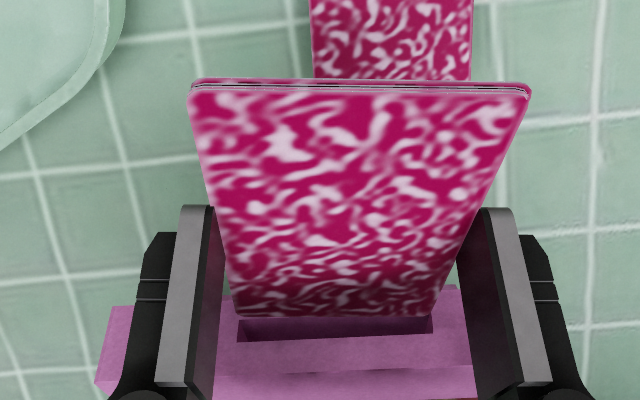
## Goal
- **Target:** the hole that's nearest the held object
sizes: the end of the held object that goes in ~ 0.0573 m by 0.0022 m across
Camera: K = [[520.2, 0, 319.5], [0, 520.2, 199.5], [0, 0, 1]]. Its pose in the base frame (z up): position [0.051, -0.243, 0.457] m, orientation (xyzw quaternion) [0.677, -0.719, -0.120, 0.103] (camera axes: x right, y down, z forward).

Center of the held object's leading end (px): (333, 313)
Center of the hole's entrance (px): (334, 326)
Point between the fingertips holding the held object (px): (344, 235)
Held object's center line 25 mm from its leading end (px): (338, 273)
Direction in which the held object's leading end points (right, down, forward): [-0.03, 0.60, 0.80]
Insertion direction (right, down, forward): [0.06, 0.61, 0.79]
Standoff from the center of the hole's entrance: 13.9 mm
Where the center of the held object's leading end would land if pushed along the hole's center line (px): (335, 332)
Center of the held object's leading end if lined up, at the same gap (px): (332, 307)
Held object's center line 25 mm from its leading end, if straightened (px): (329, 271)

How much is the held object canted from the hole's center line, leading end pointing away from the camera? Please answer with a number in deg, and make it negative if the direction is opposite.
1.4

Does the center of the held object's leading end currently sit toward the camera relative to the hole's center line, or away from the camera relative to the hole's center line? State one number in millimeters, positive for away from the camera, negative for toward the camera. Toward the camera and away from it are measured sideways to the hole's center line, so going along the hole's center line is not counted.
-2.2

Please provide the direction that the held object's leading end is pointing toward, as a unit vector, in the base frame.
[-0.81, 0.09, -0.58]

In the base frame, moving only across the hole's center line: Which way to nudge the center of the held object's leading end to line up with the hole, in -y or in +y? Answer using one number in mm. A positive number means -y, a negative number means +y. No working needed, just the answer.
-0.2

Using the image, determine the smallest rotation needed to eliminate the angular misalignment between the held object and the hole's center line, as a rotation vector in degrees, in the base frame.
[-3, 1, 4]

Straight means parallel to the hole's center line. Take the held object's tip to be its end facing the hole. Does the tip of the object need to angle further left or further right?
Further right

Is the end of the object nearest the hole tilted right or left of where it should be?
left
